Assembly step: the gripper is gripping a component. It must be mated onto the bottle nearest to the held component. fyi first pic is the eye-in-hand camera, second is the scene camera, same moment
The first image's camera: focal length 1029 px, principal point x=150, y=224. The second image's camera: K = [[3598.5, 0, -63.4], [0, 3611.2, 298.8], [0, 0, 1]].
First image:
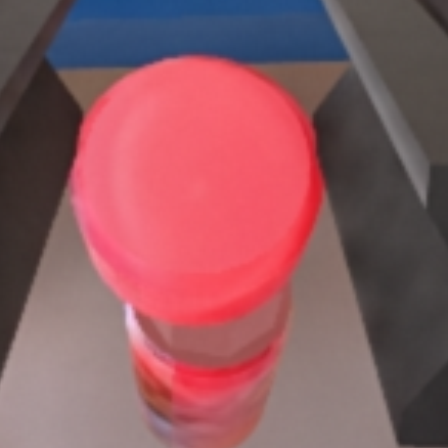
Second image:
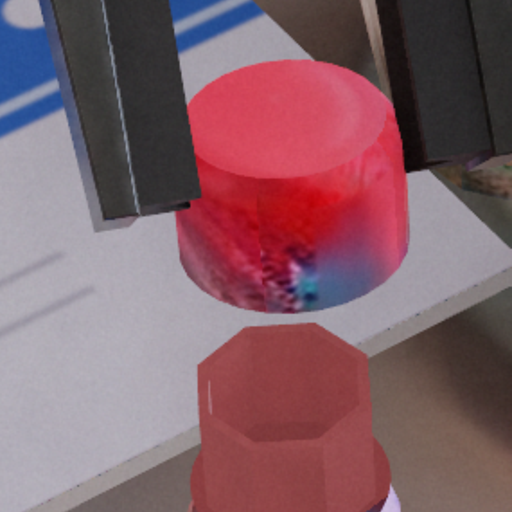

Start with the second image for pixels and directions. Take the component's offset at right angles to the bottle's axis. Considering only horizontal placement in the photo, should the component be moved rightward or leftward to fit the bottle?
It should be moved leftward.
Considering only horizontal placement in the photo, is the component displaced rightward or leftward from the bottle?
It's displaced rightward.
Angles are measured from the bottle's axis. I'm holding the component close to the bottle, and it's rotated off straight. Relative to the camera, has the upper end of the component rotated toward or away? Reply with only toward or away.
away
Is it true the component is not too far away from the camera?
No
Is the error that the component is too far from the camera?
Yes
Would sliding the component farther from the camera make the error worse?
Yes
